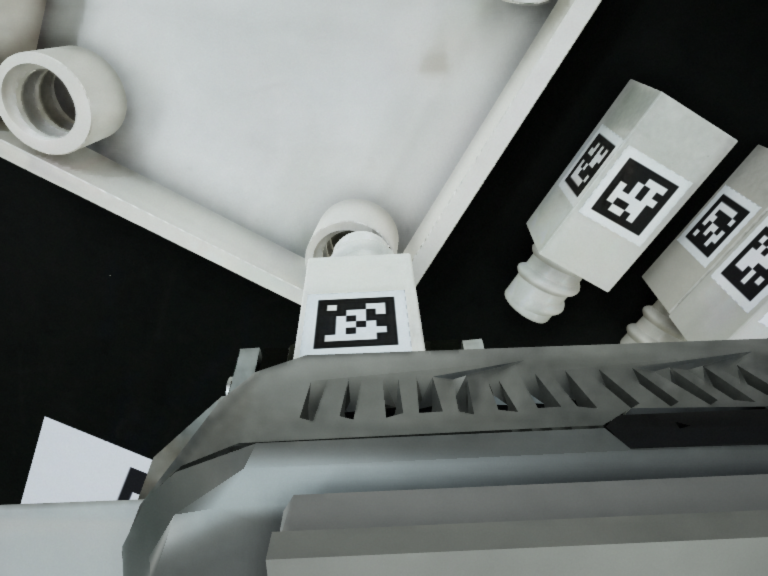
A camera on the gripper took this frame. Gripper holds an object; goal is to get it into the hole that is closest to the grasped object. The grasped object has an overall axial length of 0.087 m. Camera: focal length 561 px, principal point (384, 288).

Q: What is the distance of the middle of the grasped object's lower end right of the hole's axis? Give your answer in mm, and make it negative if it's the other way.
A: 4.3
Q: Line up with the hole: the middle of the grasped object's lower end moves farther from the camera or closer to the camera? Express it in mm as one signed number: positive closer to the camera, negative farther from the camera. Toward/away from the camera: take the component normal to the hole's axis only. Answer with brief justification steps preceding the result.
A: Leading end at (361, 255), hole at (347, 261)
Gap along the axis ≈ 4.4 mm
Pushed straight in, it lands at (363, 250)
Its miss has a component of 15.1 px closer to the camera
Scale that way ≈ 2.56 px/mm
Offset = 15.1 / 2.56 = 5.9 mm
Final answer: -5.9
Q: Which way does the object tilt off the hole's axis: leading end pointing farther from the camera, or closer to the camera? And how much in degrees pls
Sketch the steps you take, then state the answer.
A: If it were straight, the object would be seen about 25° from end-on
It's seen about 30° from end-on
Its back end leans 30 - 25 = 5° farther from the camera, so its leading end points closer to the camera
Final answer: Closer, 5°
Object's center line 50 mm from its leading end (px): (362, 348)
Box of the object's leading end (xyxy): [332, 229, 390, 279]
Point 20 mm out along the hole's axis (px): (339, 287)
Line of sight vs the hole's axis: 26°
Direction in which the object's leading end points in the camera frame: [-0.04, -0.55, 0.83]
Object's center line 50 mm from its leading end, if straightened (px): (341, 332)
